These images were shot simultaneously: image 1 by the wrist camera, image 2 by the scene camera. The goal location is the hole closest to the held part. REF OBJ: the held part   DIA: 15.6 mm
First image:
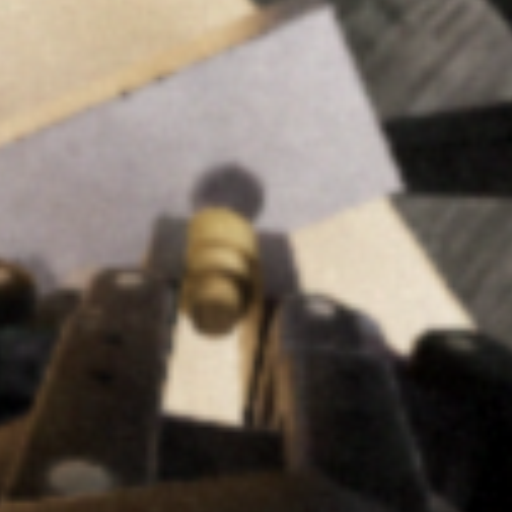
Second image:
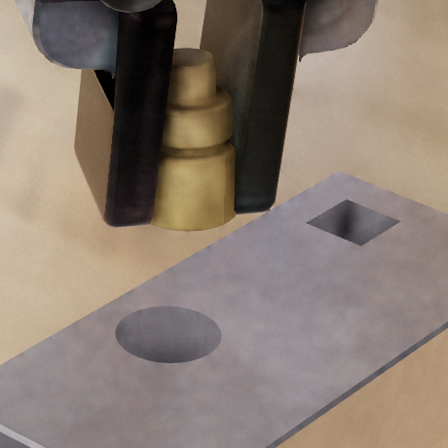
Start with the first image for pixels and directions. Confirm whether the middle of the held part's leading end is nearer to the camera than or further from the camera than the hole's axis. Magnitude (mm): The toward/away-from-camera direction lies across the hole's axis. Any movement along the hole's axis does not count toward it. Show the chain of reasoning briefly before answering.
The first image: leading end at [216, 243], hole at [227, 199]
The second image: leading end at [186, 211], hole at [168, 334]
Let g be the gap along the axis, d the offset away from the first image's camera, and s the offset to the right in the first image
s ≈ -2.5 mm
In the first image it looks 8.3 mm out along the axis: 0.39 g + 0.92 d + 0.01 s = 8.3
In the second image it looks 18.2 mm out along the axis: 0.85 g + 0.46 d - 0.25 s = 18.2
Solving: g = 20.5 mm, d = 0.4 mm
Answer: 0.4 mm further
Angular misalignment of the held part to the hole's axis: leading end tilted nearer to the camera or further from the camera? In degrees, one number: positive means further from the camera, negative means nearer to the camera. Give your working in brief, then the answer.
Leading end at [216, 243]
20 mm back along its center line: [214, 303]
If it were straight, that would be at [217, 295]
The difference has a component of 8.8 px further from the camera
At about 5.2 px/mm, that's 8.8 / 5.2 = 1.7 mm
Its rear end leans asin(1.7 / 20) = 5° that way, so its leading end points nearer to the camera
Answer: -5
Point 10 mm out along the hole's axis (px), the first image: [228, 218]
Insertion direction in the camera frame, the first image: [0.02, -0.32, 0.95]
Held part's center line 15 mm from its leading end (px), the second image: [187, 116]
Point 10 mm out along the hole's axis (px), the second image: [170, 276]
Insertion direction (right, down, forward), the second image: [-0.06, 0.88, 0.47]
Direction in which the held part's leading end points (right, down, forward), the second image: [-0.04, 0.92, 0.40]
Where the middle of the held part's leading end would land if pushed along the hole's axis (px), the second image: [181, 329]
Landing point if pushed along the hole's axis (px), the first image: [215, 201]
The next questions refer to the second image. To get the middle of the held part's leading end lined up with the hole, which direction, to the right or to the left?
Left
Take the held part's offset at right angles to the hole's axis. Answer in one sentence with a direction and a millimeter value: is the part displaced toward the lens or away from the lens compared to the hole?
It is displaced 1.5 mm away from the lens.
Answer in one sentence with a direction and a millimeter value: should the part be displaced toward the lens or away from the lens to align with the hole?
It should be displaced 1.5 mm toward the lens.
